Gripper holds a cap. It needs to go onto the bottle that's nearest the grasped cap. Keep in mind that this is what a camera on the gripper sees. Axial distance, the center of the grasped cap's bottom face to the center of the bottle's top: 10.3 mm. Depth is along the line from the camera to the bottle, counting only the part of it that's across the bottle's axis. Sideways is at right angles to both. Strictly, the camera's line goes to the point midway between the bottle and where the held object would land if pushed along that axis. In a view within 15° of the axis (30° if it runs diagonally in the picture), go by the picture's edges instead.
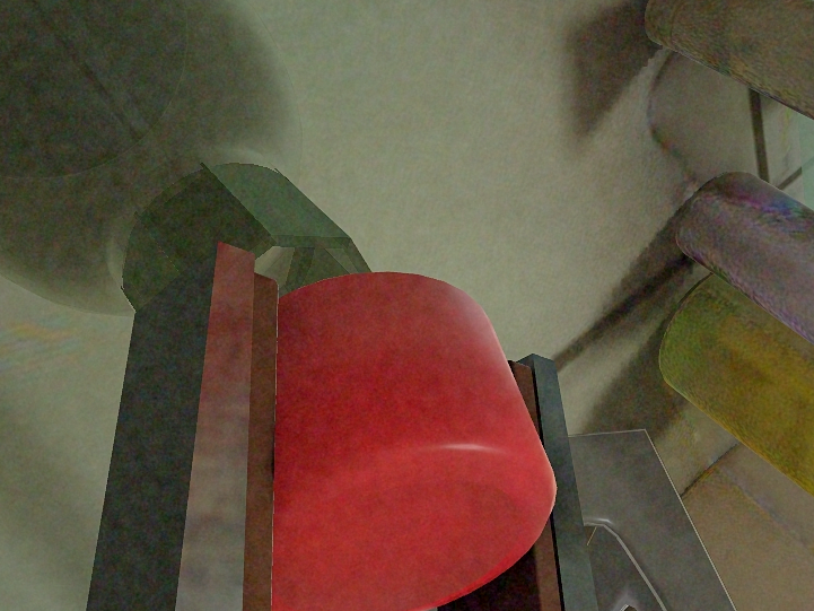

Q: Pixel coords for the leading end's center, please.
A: (349, 365)

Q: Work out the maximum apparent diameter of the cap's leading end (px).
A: 287

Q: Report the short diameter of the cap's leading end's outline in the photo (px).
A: 179

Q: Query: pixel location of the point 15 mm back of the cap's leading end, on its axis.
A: (381, 482)

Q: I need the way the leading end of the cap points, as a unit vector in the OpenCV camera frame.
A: [-0.26, -0.71, 0.65]

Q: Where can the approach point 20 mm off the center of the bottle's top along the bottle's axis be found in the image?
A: (372, 434)

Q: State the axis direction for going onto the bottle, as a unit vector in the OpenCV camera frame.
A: [-0.53, -0.49, 0.69]

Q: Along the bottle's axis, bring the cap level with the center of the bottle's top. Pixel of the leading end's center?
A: (306, 317)

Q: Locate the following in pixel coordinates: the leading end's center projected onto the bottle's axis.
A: (327, 381)

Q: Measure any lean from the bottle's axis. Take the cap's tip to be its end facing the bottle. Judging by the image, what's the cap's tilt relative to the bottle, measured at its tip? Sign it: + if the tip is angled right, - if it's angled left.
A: 20°

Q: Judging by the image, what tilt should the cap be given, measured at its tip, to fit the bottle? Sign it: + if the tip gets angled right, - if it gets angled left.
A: -20°

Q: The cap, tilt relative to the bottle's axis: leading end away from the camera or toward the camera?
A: toward

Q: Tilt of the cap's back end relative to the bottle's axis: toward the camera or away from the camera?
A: away
